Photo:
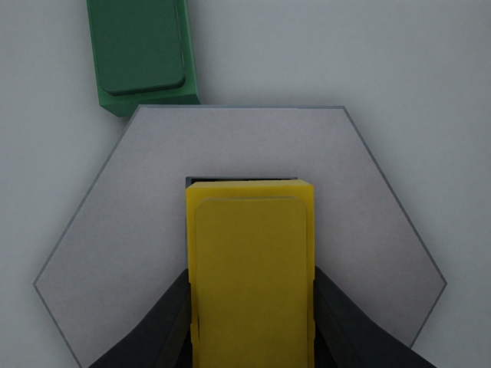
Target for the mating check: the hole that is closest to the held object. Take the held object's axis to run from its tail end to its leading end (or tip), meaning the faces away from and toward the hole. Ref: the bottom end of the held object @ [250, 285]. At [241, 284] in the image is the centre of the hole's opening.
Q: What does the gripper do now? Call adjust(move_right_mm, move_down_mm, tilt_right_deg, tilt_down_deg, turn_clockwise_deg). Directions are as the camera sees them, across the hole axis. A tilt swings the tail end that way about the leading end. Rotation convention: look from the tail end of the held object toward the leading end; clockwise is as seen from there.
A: adjust(-2.8, 0.5, 0, -6, 1)
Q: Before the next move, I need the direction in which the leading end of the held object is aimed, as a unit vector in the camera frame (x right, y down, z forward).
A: [-0.01, -0.09, 1.00]
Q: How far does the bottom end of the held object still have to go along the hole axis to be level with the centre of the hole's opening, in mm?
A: Hard to tell from nearly end-on: probably 0 to 13 mm. A side view would help.
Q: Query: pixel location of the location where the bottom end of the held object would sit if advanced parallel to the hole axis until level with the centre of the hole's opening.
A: [250, 282]
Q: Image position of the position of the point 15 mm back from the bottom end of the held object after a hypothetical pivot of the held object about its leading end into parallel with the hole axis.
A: [252, 299]
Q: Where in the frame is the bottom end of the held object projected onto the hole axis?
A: [241, 287]
